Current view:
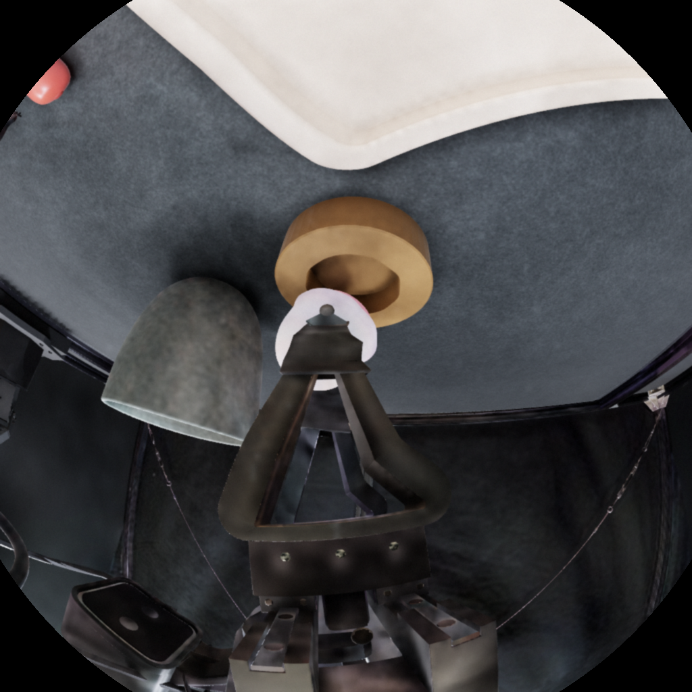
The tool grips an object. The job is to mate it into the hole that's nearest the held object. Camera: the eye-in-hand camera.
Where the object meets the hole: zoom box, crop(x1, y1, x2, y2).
crop(230, 160, 430, 360)
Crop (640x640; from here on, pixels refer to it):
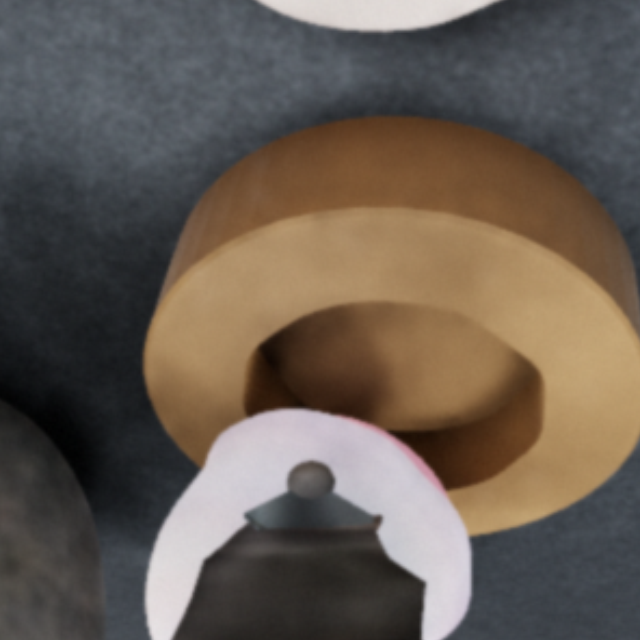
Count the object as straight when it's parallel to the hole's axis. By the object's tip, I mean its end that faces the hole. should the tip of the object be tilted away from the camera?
no
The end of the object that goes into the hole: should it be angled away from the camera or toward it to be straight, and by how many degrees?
Toward the camera, 7.7°
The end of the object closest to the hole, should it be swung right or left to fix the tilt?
It should be swung left.
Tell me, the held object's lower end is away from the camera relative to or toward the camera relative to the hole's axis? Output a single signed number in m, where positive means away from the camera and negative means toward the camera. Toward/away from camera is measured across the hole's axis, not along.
+0.0119
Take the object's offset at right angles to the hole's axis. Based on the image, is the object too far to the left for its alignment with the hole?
Yes
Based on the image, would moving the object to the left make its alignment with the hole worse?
Yes
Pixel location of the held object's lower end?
[365, 492]
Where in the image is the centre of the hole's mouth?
[394, 410]
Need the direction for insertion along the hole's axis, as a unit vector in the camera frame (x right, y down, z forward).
[0.09, -0.89, 0.45]
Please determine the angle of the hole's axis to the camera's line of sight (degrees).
51.2 degrees
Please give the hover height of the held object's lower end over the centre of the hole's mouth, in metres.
0.0081 m
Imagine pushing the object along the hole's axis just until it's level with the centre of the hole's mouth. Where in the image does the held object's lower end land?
[369, 452]
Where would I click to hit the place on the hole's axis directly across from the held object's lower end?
[390, 452]
